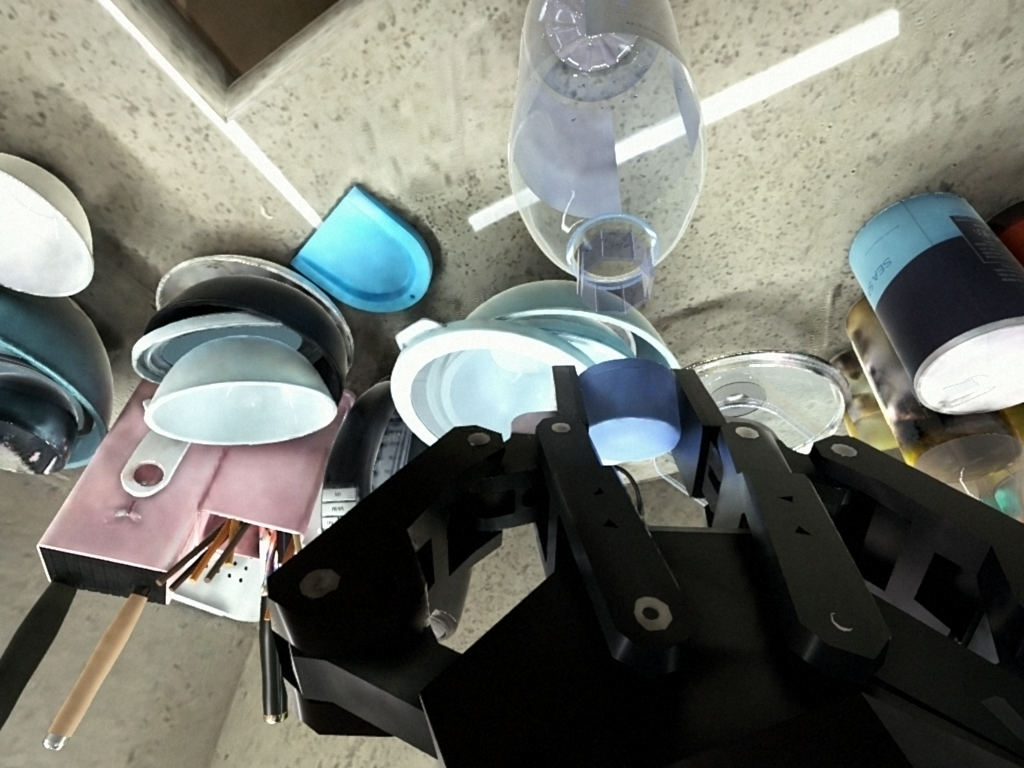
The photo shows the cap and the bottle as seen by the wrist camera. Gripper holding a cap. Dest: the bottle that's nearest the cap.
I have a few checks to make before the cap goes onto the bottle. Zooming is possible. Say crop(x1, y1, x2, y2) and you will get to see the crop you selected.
crop(490, 200, 770, 480)
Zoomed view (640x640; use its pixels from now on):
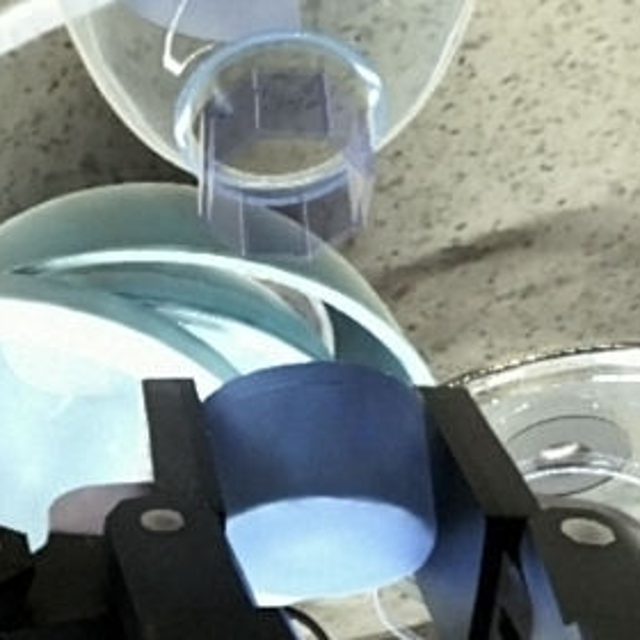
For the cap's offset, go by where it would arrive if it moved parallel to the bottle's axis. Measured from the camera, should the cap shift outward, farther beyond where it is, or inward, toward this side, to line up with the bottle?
Inward
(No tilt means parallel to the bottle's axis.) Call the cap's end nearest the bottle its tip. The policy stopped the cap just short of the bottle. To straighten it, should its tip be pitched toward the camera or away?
Its tip should be pitched away from the camera.
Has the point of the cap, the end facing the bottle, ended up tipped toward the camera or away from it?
Toward the camera
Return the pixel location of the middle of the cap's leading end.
(304, 424)
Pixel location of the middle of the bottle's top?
(285, 199)
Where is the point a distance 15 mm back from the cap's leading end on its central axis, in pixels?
(312, 527)
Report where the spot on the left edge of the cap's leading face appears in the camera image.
(189, 433)
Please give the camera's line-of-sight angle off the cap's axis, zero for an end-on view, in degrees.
59°
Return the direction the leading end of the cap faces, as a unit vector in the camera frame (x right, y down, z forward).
[0.04, -0.85, 0.53]
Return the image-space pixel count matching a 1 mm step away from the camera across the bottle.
5.6
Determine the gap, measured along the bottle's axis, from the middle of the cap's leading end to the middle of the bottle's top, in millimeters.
29.4 mm
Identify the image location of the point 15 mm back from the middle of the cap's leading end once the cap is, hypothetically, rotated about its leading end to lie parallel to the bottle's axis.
(312, 517)
